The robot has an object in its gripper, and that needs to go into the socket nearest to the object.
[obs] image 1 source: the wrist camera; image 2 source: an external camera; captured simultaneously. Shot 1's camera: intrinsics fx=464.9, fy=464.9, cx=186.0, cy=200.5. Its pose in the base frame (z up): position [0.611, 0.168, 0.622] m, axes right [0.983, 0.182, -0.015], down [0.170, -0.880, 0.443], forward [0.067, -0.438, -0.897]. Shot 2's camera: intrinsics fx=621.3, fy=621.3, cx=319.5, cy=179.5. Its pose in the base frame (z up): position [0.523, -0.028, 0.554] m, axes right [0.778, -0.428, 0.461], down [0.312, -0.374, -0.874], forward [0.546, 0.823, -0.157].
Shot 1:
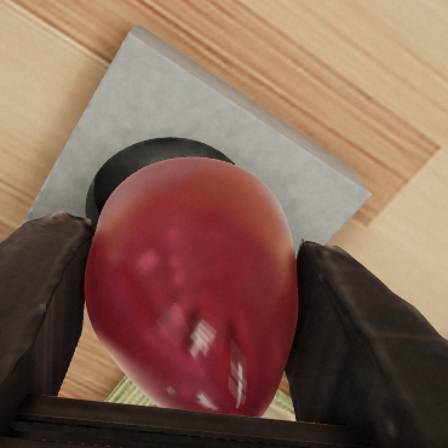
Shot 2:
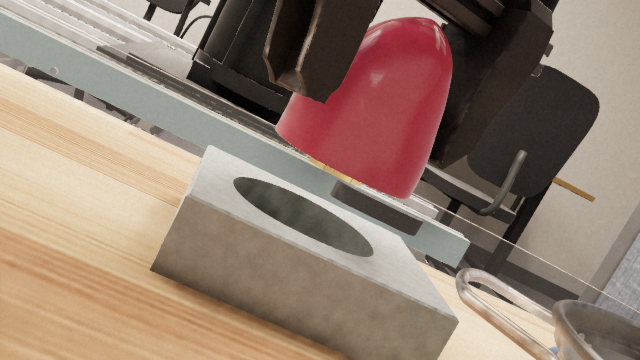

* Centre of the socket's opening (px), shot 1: (169, 216)
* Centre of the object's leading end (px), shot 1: (191, 242)
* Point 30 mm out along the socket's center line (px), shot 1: (162, 287)
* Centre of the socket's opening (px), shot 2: (304, 214)
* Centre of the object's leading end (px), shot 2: (342, 162)
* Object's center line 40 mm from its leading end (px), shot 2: (411, 31)
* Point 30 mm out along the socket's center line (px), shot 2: (355, 117)
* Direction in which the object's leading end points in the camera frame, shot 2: [-0.46, 0.87, 0.17]
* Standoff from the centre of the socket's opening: 16.8 mm
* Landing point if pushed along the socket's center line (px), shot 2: (314, 214)
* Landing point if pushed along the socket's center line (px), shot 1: (192, 208)

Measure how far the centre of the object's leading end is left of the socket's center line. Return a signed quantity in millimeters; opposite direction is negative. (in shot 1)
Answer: -5.6

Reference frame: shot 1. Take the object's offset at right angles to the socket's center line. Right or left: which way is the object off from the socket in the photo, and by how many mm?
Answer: Right, 5.6 mm

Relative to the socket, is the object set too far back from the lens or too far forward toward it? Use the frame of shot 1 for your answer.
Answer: Too far forward toward the lens, 2.6 mm.

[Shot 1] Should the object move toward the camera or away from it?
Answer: away

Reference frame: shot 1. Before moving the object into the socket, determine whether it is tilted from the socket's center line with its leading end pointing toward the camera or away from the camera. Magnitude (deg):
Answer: Toward, 0.4 deg

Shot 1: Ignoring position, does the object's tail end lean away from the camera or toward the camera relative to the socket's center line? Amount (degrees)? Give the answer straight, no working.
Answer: Away, 0.4 deg

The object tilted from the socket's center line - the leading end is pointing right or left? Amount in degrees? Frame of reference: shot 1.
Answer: Right, 0.5 deg

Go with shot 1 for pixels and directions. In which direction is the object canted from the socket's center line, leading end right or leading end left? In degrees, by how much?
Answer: Right, 0.5 deg

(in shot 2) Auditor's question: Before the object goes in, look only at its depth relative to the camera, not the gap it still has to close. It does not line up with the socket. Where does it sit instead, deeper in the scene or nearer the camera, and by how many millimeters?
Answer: Deeper in the scene, 5.7 mm

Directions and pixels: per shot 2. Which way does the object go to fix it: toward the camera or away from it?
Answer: Toward the camera, 5.7 mm.

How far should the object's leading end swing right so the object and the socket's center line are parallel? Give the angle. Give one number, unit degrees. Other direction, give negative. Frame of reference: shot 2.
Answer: -0.1

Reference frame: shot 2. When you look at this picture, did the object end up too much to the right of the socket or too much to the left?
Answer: right
